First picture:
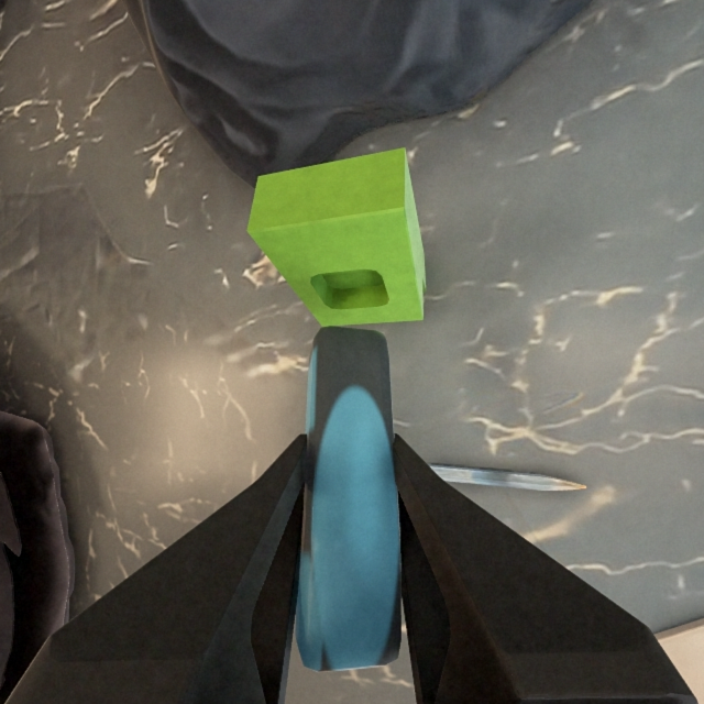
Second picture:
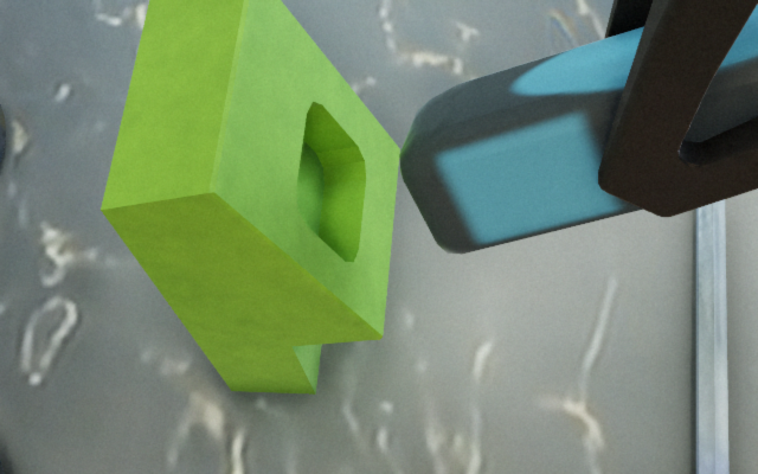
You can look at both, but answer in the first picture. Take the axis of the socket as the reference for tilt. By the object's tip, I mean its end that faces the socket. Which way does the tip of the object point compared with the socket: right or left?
Left

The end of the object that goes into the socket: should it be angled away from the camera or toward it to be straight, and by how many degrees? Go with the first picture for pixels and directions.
Toward the camera, 6°

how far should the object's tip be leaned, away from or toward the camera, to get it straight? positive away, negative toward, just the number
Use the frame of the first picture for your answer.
-6°

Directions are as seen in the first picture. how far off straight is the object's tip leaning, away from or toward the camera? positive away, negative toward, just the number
+6°

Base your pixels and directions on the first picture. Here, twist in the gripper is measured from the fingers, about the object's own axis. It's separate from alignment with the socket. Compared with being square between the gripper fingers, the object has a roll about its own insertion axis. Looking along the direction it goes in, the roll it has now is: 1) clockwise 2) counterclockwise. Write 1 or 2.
1

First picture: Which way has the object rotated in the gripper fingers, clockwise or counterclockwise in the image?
Clockwise

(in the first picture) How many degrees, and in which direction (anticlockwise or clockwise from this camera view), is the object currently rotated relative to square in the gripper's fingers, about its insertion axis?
11°, clockwise

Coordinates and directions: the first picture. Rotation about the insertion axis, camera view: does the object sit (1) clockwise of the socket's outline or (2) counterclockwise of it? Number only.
1

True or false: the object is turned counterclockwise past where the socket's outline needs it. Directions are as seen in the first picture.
False

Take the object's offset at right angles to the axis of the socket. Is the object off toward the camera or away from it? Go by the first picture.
away

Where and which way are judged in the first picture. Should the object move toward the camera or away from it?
toward

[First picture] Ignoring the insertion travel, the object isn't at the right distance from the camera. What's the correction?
Bring it closer to the camera.
